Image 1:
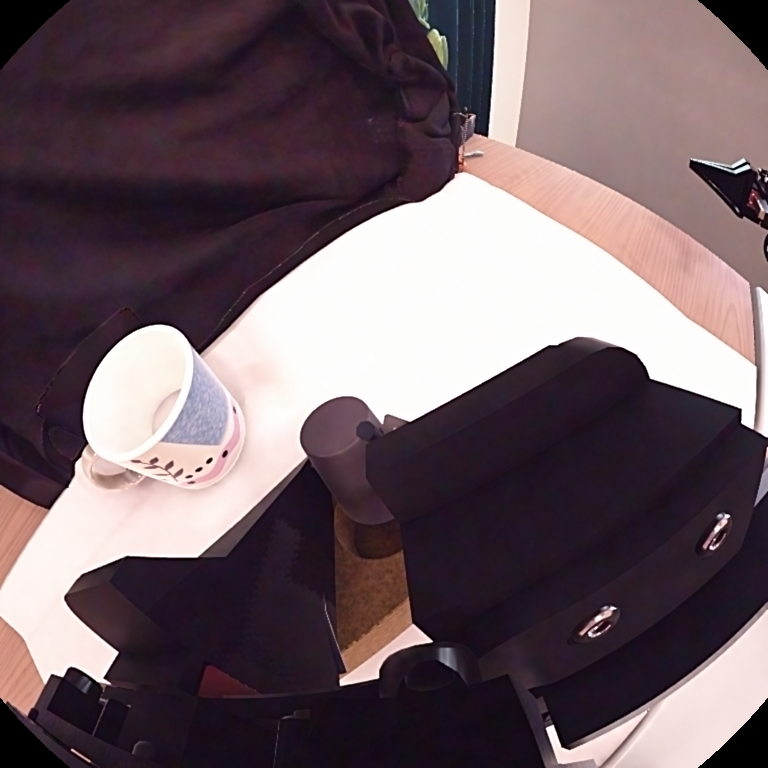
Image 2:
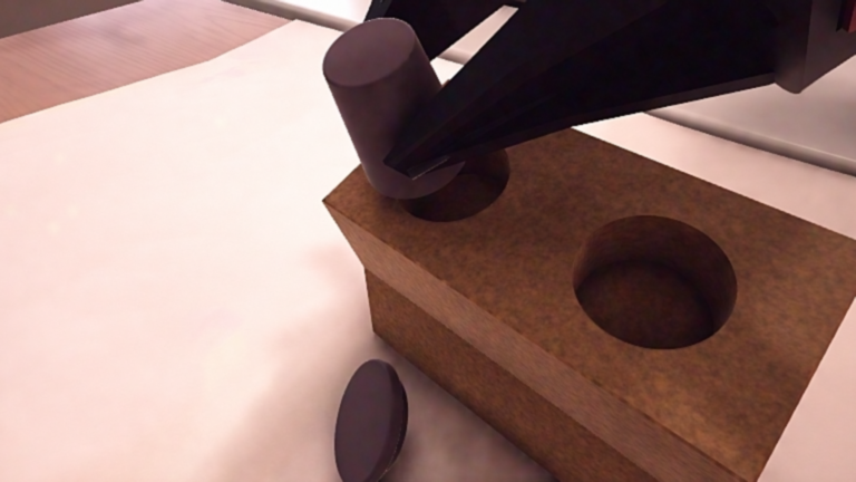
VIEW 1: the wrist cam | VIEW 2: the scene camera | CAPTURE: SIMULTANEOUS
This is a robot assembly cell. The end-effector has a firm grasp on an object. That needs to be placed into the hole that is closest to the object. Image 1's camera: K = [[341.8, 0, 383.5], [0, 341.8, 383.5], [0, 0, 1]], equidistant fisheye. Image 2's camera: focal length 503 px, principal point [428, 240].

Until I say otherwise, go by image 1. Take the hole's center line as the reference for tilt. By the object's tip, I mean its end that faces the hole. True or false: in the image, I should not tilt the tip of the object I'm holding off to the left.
False
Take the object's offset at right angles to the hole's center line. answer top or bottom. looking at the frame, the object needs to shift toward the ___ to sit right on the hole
bottom
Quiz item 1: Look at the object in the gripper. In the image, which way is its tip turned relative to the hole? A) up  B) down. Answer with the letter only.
B
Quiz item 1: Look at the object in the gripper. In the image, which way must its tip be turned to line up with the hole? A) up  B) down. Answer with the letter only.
A
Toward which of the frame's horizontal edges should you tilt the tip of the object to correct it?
Toward the top edge
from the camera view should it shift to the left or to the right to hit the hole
to the left
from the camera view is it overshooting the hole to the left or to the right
to the right
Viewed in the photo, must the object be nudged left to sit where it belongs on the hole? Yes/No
Yes
